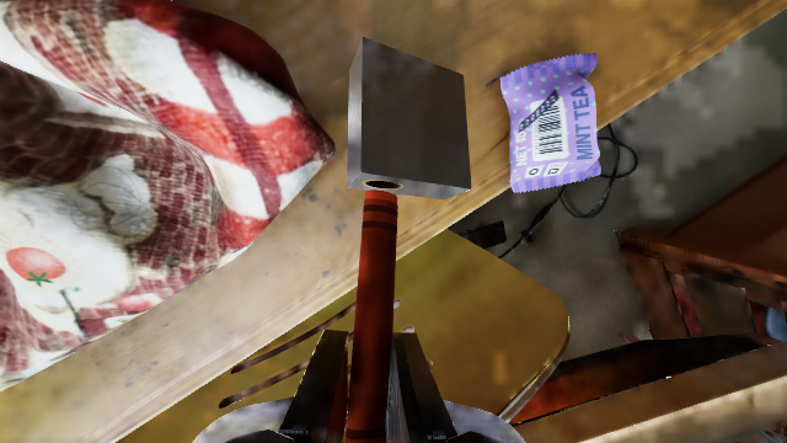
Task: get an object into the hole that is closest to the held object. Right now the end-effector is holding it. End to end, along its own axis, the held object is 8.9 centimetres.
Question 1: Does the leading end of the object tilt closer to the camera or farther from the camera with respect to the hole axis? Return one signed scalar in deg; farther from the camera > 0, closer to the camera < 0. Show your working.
Leading end at (381, 194)
50 mm back along its center line: (372, 361)
If it were straight, that would be at (382, 357)
The difference has a component of 4.7 px closer to the camera
At about 1.14 px/mm, that's 4.7 / 1.14 = 4.1 mm
Its rear end leans asin(4.1 / 50) = 5° that way, so its leading end points farther from the camera
=> 5

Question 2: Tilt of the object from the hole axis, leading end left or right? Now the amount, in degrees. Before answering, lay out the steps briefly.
Leading end at (381, 194)
50 mm back along its center line: (372, 361)
If it were straight, that would be at (382, 357)
The difference has a component of 10.3 px left
At about 3.49 px/mm, that's 10.3 / 3.49 = 3.0 mm
Its rear end leans asin(3.0 / 50) = 3° that way, so its leading end points right
=> 3 degrees right

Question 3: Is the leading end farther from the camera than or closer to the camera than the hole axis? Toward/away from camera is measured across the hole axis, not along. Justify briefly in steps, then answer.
Leading end at (381, 194), hole at (383, 184)
Gap along the axis ≈ 4.2 mm
Pushed straight in, it lands at (381, 181)
Its miss has a component of 3.0 px closer to the camera
Scale that way ≈ 0.97 px/mm
Offset = 3.0 / 0.97 = 3.1 mm
=> closer
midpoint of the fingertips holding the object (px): (368, 368)
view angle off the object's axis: 68 degrees
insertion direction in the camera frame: [-0.01, -0.98, 0.19]
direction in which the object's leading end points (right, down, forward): [0.04, -0.96, 0.27]
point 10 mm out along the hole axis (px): (383, 213)
